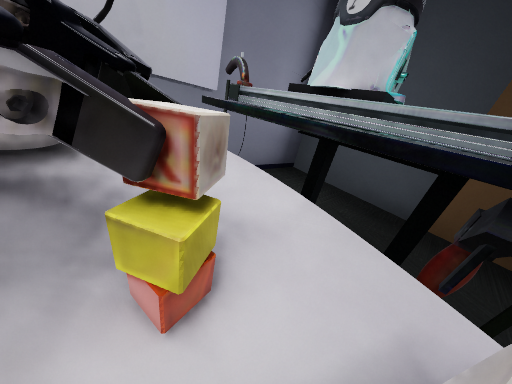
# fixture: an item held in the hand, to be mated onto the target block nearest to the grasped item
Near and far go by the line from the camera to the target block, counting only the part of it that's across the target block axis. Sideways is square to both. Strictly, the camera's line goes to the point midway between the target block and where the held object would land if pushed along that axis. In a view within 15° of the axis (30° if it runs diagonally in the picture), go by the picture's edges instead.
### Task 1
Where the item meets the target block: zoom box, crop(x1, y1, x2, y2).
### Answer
crop(50, 70, 280, 300)
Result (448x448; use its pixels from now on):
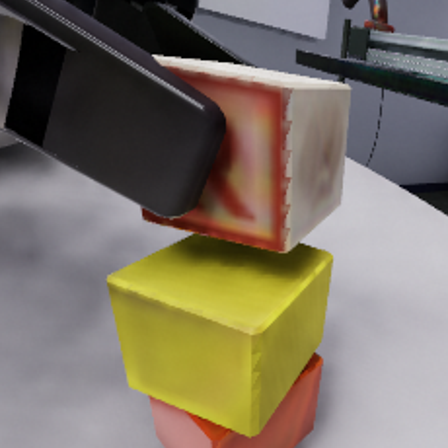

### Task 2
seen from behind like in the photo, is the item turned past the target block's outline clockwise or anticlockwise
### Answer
anticlockwise

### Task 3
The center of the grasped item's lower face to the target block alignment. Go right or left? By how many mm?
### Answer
Left, 3.7 mm

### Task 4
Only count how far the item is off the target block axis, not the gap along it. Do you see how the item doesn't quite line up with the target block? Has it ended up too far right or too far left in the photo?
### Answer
It's ended up too far right.

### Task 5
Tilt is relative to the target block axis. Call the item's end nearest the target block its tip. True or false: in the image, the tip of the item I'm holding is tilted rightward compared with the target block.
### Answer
True

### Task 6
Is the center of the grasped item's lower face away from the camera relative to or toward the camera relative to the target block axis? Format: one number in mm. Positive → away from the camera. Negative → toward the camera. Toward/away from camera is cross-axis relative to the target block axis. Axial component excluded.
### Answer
9.7

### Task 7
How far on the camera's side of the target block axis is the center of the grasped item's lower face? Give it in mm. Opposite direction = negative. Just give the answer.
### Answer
-9.7

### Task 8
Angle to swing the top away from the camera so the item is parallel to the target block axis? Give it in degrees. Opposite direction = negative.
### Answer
-2

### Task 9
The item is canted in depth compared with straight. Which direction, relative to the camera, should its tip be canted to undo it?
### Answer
Away from the camera

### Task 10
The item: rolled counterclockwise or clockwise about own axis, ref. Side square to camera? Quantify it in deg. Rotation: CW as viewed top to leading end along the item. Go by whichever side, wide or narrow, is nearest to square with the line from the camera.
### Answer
Clockwise, 31°

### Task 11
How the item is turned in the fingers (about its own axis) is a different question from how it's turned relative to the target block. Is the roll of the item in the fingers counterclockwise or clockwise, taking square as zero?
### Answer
Clockwise
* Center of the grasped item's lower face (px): (256, 212)
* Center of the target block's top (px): (237, 261)
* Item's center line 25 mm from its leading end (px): (253, 91)
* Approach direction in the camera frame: [-0.20, 0.88, 0.44]
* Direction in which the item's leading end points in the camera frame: [-0.15, 0.89, 0.42]
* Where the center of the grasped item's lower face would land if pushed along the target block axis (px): (256, 238)
